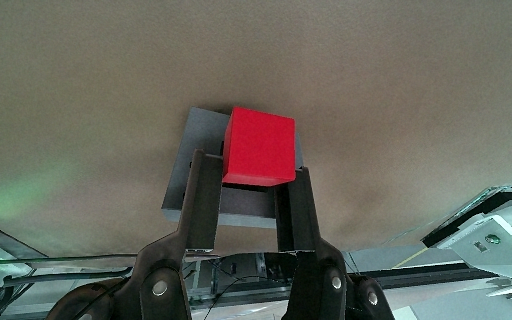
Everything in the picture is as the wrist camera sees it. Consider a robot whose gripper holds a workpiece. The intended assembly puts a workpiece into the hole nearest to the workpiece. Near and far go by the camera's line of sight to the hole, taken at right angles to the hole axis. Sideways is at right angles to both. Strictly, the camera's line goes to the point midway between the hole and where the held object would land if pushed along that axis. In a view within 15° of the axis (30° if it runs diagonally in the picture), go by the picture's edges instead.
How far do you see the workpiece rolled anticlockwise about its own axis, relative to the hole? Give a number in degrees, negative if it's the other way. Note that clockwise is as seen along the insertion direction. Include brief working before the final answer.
Across its leading end, its midline runs from (222, 156) to (271, 162)
Matched to the hole, that would run from (222, 154) to (271, 163)
So it's rolled about 2° anticlockwise
Final answer: 2

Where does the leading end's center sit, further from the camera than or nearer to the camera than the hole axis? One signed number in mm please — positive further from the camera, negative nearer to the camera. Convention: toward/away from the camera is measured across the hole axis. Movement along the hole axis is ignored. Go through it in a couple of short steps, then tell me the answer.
Leading end at (247, 159), hole at (244, 165)
Gap along the axis ≈ 10.7 mm
Pushed straight in, it lands at (243, 166)
Its miss has a component of 0.5 px nearer to the camera
Scale that way ≈ 1.15 px/mm
Offset = 0.5 / 1.15 = 0.4 mm
Final answer: -0.4

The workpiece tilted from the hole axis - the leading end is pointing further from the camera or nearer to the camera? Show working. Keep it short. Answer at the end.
If it were straight, the workpiece would be seen about 34° from end-on
It's seen about 20° from end-on
Its back end leans 34 - 20 = 14° nearer to the camera, so its leading end points further from the camera
Final answer: further

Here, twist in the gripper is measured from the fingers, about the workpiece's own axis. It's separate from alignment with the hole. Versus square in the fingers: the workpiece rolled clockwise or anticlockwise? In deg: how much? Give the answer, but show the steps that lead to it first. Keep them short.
Across its leading end, its midline runs from (222, 156) to (271, 162)
Square in the fingers, that would run from (222, 155) to (271, 163)
So it's rolled about 2° anticlockwise
Final answer: 2° anticlockwise

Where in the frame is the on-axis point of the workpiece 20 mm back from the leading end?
(256, 151)

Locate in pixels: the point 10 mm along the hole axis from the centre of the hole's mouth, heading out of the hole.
(247, 159)

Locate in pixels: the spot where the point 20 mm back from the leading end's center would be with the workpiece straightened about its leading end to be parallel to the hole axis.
(257, 143)
